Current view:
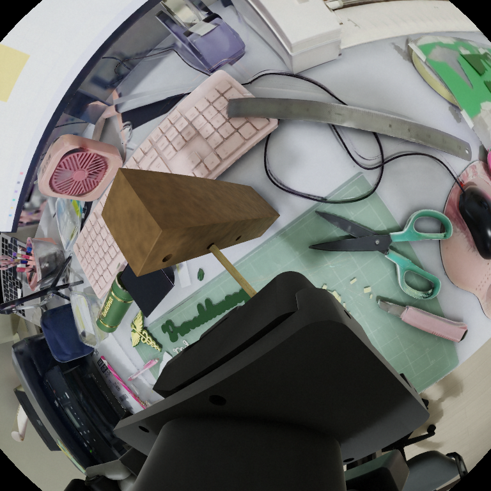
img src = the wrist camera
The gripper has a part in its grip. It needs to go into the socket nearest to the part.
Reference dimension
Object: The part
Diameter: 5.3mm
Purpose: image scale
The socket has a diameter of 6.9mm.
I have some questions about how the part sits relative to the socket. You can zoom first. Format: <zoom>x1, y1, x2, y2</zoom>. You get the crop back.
<zoom>170, 200, 270, 300</zoom>
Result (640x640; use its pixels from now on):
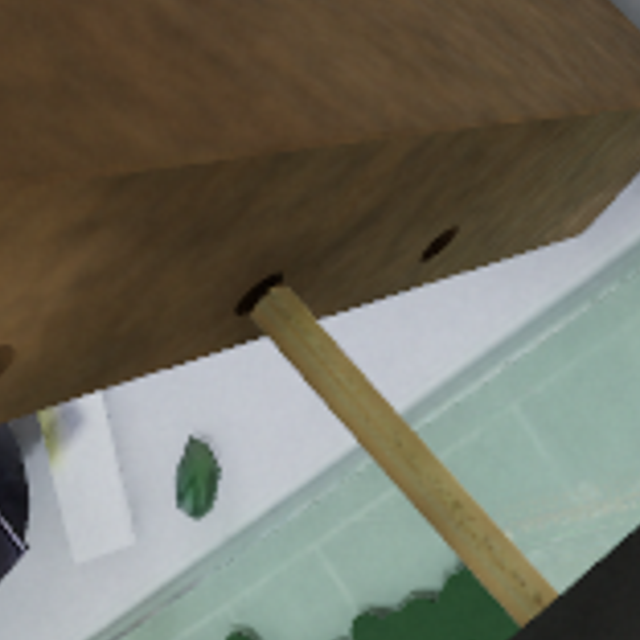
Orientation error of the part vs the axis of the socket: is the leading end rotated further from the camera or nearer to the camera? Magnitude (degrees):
Nearer, 2 degrees
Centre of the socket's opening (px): [259, 294]
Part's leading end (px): [266, 298]
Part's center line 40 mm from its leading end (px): [506, 572]
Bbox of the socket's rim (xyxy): [234, 272, 283, 315]
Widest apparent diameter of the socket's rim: 62 px
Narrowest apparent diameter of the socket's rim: 19 px
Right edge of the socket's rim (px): [283, 273]
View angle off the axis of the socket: 72 degrees
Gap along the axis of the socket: 0.09 cm
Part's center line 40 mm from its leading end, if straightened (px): [505, 572]
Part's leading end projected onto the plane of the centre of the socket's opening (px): [261, 292]
